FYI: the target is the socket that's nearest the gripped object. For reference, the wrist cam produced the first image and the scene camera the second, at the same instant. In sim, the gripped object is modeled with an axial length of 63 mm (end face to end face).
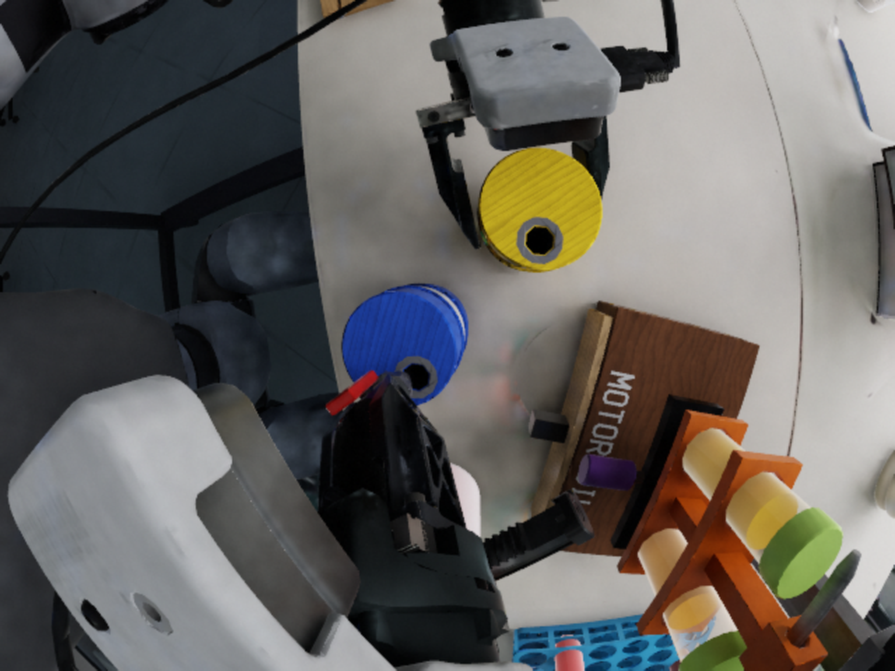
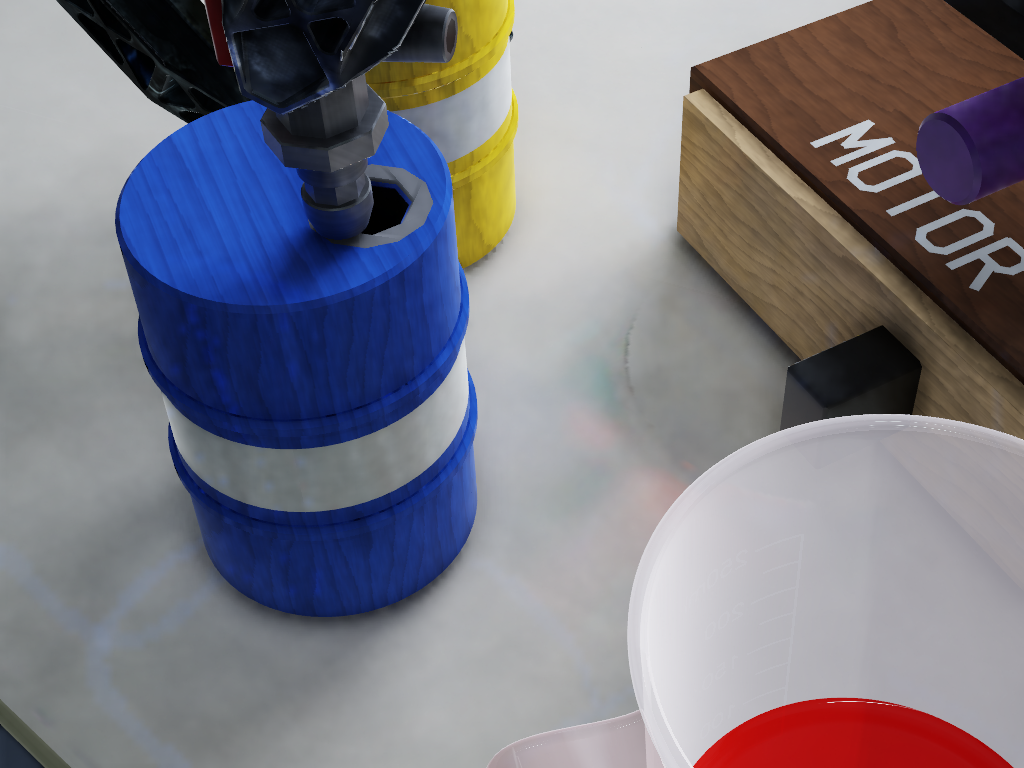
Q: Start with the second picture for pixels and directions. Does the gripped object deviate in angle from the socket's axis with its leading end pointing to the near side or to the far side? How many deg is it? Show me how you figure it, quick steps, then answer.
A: Leading end at [341, 222]
20 mm back along its center line: [326, 130]
If it were straight, that would be at [327, 129]
The difference has a component of 0.0 px to the far side
At about 3.71 px/mm, that's 0.0 / 3.71 = 0.0 mm
Its tail end leans asin(0.0 / 20) = 0° that way
Answer: 0 degrees
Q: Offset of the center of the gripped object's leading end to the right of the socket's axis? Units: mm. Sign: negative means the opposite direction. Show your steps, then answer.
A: Leading end at [341, 222], socket at [368, 204]
Gap along the axis ≈ 1.0 mm
Pushed straight in, it lands at [342, 226]
Its miss has a component of 29.3 px left
Scale that way ≈ 5.74 px/mm
Offset = 29.3 / 5.74 = 5.1 mm
Answer: -5.1
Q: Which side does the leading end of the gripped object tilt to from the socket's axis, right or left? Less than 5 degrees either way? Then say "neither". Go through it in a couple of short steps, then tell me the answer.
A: Leading end at [341, 222]
20 mm back along its center line: [326, 130]
If it were straight, that would be at [327, 129]
The difference has a component of 1.7 px left
At about 6.12 px/mm, that's 1.7 / 6.12 = 0.3 mm
Its tail end leans asin(0.3 / 20) = 1° that way, so its leading end points right
Answer: neither
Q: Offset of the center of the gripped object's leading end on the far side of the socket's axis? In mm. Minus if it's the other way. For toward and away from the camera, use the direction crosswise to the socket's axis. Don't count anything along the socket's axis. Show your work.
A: The second picture: leading end at [341, 222], socket at [368, 204]
The first picture: leading end at [401, 380], socket at [415, 377]
Let g be the gap along the axis, d the offset away from the second picture's camera, and s the offset to the right in the second picture
s ≈ -5.1 mm
In the second picture it looks -2.4 mm out along the axis: 0.77 g + 0.64 d + 0.01 s = -2.4
In the first picture it looks 5.3 mm out along the axis: 0.34 g - 0.94 d - 0.07 s = 5.3
Solving: g = 1.0 mm, d = -4.9 mm
Answer: -4.9
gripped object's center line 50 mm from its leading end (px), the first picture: [370, 415]
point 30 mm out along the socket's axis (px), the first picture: [401, 396]
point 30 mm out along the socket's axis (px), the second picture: [350, 63]
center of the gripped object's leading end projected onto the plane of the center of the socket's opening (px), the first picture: [402, 380]
